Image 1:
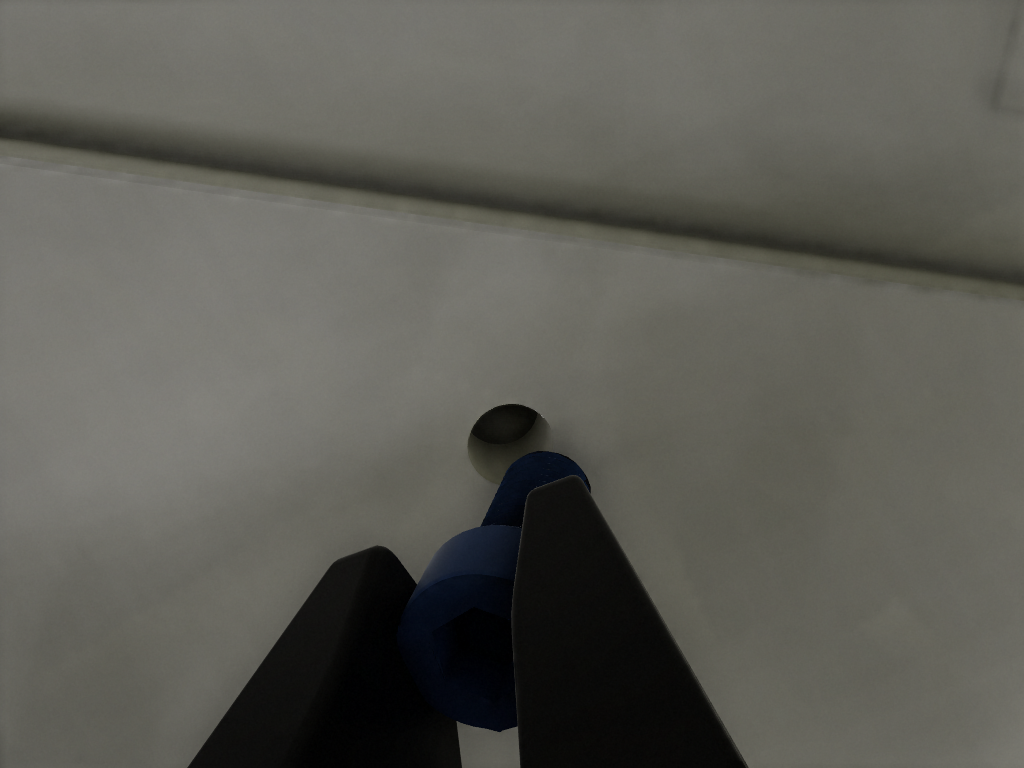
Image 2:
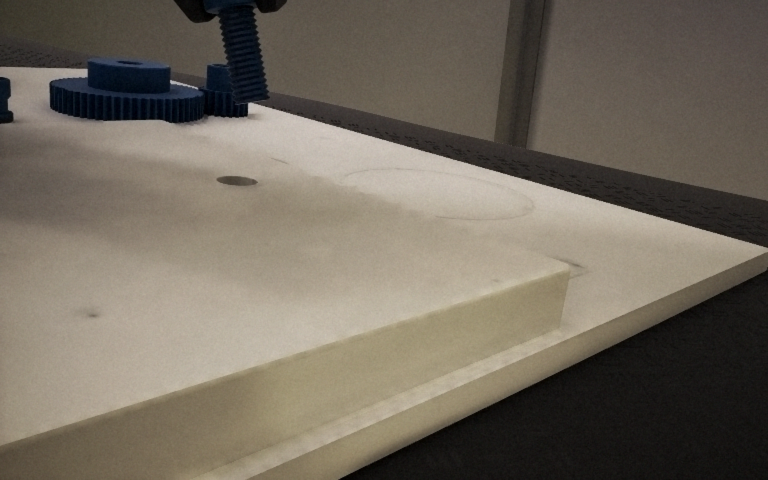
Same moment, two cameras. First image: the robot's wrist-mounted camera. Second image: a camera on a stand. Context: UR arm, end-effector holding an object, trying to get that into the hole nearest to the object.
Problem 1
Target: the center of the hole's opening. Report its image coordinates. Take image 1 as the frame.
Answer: (510, 445)
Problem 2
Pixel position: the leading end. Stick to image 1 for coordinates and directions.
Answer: (546, 489)
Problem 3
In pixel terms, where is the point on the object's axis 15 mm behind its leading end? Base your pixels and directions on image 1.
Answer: (517, 566)
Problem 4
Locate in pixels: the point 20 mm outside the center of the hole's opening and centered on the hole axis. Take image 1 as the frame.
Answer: (531, 517)
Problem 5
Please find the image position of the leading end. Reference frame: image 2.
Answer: (252, 102)
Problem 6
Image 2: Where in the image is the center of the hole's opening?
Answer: (237, 180)
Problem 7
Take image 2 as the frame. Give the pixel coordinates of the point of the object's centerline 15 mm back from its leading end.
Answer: (239, 32)
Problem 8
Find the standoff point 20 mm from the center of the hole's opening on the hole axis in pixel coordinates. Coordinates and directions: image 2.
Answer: (241, 91)
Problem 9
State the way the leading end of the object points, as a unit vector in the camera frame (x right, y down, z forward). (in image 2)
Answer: [0.15, 0.97, 0.18]
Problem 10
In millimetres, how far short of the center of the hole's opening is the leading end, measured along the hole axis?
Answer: 17.9 mm
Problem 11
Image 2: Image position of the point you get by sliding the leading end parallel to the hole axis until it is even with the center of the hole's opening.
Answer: (247, 181)
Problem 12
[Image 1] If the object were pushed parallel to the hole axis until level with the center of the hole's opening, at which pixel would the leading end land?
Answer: (526, 429)
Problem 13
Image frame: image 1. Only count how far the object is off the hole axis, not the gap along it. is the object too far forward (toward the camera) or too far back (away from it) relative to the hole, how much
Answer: too far forward, 1.2 mm
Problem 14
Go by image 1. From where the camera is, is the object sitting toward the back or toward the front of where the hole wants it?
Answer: front
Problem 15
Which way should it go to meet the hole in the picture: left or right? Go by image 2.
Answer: Left
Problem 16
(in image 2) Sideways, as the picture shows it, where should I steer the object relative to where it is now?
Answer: Further left
